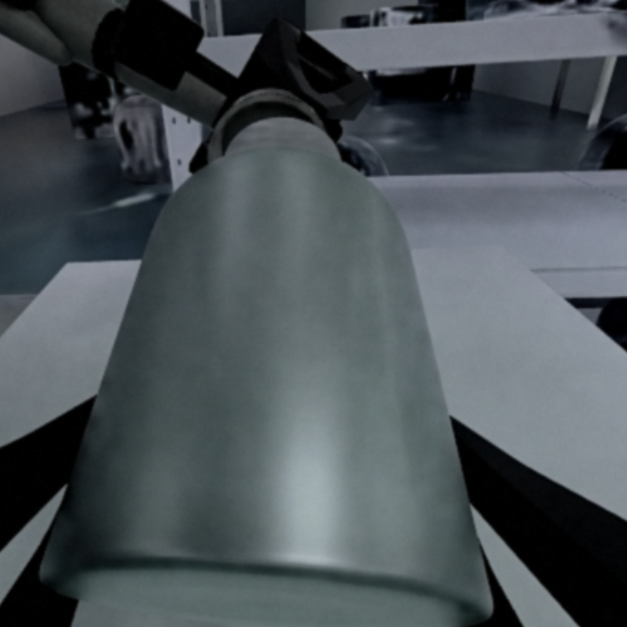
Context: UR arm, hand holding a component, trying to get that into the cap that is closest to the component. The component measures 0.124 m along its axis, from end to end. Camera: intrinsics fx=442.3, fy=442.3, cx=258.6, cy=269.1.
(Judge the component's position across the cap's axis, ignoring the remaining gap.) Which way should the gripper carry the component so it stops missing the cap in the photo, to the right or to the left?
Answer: It should carry it to the left.
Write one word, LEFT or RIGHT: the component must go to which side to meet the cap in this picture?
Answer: LEFT
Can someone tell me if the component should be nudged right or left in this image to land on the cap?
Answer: It should be nudged left.
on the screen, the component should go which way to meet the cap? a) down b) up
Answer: a
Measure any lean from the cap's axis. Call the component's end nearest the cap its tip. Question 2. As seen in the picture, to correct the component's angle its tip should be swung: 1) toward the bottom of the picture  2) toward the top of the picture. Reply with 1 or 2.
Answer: 1
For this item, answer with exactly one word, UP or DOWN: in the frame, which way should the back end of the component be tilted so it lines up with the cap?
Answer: UP
